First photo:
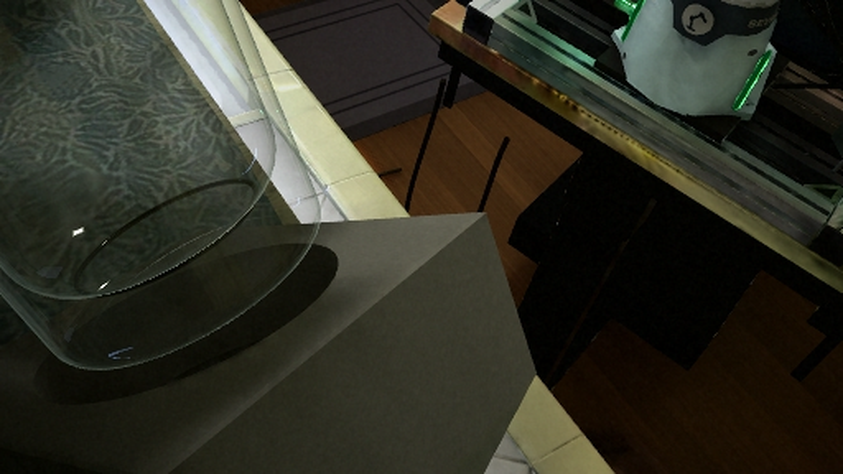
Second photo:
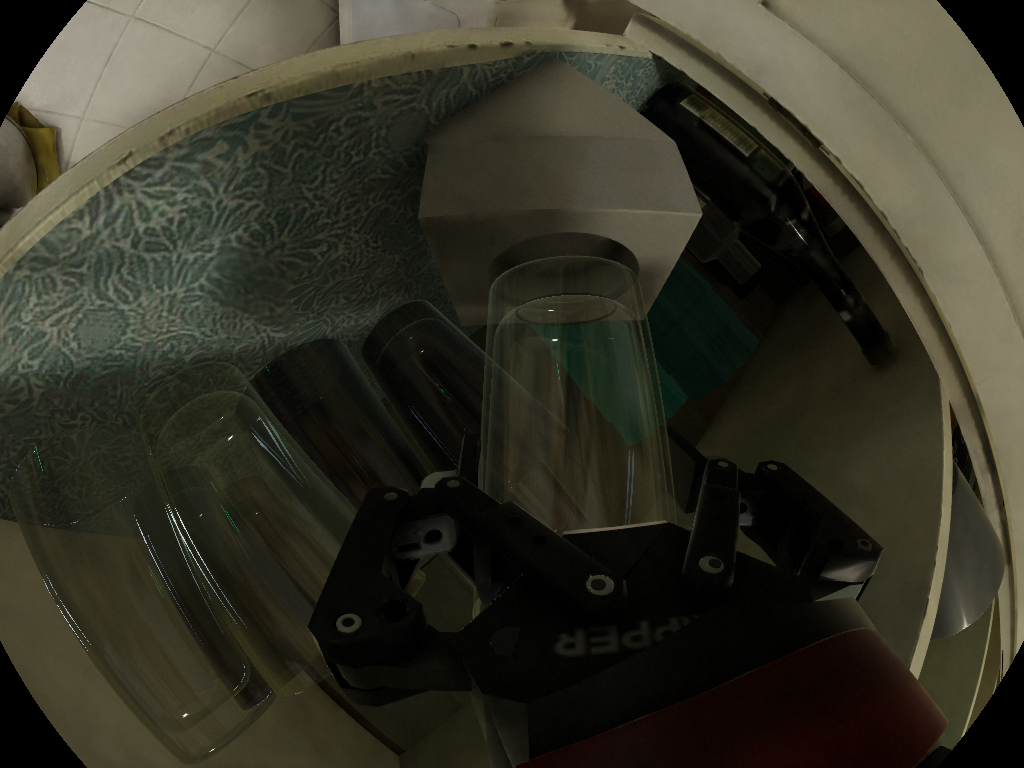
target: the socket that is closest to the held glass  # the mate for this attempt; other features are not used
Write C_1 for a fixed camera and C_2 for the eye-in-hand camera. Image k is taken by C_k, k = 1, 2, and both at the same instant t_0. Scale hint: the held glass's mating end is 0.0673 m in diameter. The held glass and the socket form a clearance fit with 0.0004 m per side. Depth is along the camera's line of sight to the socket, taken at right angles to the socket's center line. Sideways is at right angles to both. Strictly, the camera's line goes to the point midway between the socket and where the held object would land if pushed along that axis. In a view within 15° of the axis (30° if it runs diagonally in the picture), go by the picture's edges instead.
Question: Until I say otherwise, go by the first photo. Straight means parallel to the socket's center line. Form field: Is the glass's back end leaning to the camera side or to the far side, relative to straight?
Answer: The back end leans 5° to the camera side.
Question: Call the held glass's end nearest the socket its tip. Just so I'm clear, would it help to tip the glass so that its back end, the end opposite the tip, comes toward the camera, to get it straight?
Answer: No
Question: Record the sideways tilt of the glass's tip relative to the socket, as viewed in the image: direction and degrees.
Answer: Right, 7°
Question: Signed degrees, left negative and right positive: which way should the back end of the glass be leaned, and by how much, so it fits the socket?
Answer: +7°
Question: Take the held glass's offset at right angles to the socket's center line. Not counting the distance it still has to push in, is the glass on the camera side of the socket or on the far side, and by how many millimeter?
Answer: On the far side, 3.0 mm.
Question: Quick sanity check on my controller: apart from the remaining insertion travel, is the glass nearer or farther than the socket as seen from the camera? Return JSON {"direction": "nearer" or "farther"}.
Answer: {"direction": "farther"}
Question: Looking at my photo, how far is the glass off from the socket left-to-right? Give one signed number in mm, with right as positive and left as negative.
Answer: +3.9 mm
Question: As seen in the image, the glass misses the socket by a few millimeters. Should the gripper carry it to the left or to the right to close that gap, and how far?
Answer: To the left, 3.9 mm
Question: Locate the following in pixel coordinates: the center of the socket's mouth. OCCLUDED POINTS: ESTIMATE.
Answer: (189, 313)
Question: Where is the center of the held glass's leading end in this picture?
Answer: (195, 281)
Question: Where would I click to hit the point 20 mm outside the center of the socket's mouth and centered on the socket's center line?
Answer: (152, 230)
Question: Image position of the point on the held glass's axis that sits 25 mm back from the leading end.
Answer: (136, 184)
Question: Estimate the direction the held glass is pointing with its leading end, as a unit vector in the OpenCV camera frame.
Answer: [0.38, 0.82, 0.43]
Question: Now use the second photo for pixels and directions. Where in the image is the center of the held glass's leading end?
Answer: (563, 283)
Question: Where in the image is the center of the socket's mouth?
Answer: (563, 278)
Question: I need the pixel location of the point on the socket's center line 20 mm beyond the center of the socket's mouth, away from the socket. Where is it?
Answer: (566, 319)
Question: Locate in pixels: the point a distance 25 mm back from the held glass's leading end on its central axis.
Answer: (568, 340)
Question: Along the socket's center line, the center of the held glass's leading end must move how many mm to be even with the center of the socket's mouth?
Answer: 5.3 mm
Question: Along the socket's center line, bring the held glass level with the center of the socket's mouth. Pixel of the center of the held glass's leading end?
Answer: (562, 273)
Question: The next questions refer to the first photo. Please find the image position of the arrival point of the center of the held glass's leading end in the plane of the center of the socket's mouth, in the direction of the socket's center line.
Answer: (204, 302)
